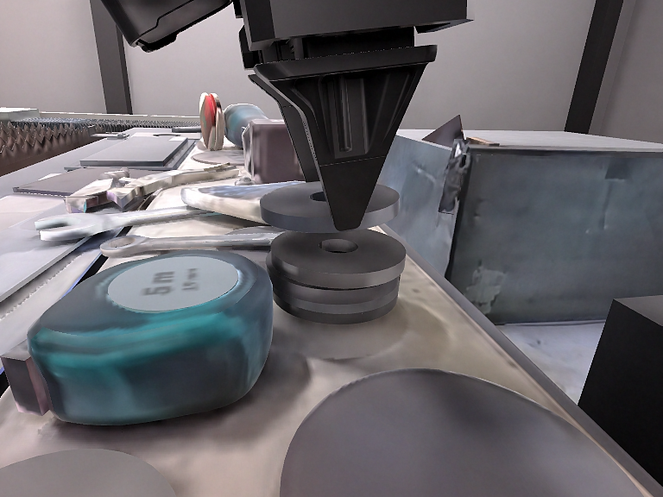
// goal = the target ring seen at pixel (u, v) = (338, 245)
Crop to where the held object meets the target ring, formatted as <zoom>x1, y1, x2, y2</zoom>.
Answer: <zoom>170, 130, 470, 430</zoom>
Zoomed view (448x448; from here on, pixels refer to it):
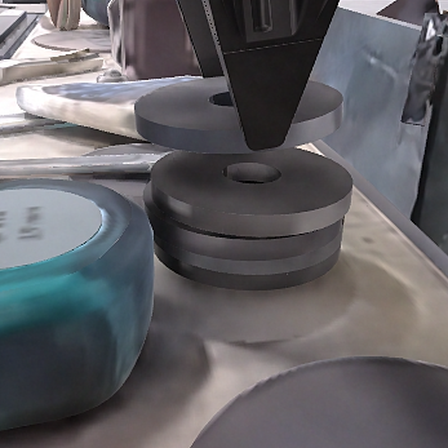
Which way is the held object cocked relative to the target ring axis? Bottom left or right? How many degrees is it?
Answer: right, 5 degrees
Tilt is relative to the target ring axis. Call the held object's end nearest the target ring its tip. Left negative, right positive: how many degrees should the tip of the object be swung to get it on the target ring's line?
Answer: -5°
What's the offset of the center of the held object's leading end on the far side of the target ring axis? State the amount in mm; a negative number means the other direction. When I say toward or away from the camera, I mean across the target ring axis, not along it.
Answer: 3.4
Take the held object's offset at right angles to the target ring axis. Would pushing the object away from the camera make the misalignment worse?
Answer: Yes
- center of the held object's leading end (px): (239, 118)
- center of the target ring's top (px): (251, 172)
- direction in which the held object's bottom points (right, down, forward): [0.04, 0.92, 0.38]
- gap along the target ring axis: 19.4 mm
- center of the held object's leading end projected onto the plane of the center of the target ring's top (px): (237, 168)
